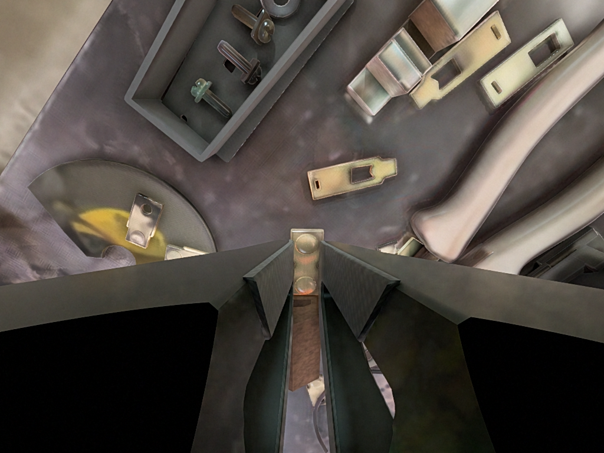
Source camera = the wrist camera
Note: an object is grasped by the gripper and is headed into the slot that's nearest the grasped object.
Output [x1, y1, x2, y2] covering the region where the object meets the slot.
[270, 190, 390, 310]
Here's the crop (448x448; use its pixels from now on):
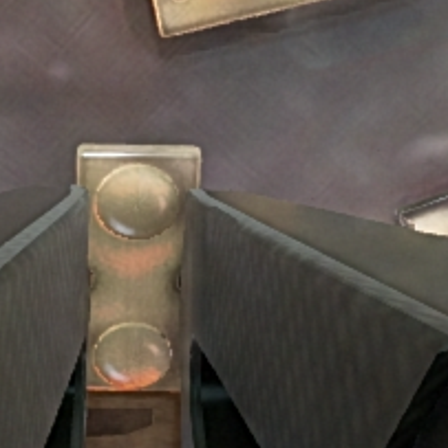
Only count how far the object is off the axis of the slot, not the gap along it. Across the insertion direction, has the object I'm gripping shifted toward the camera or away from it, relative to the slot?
It has shifted away from the camera.
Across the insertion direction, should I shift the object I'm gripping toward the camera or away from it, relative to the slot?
I should shift it toward the camera.
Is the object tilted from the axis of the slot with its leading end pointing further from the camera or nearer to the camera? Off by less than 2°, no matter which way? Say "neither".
further
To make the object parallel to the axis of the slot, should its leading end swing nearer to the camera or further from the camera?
nearer
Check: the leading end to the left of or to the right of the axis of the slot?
right
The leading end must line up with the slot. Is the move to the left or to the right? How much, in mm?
left, 4 mm
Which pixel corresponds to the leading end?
(131, 389)
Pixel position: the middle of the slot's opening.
(87, 421)
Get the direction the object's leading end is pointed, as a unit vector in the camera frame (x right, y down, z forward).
[-0.02, 0.90, 0.43]
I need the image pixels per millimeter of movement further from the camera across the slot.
7.3
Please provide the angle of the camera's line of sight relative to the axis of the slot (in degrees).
53.2°
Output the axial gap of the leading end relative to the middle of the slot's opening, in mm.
1 mm
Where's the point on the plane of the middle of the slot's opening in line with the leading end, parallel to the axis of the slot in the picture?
(131, 397)
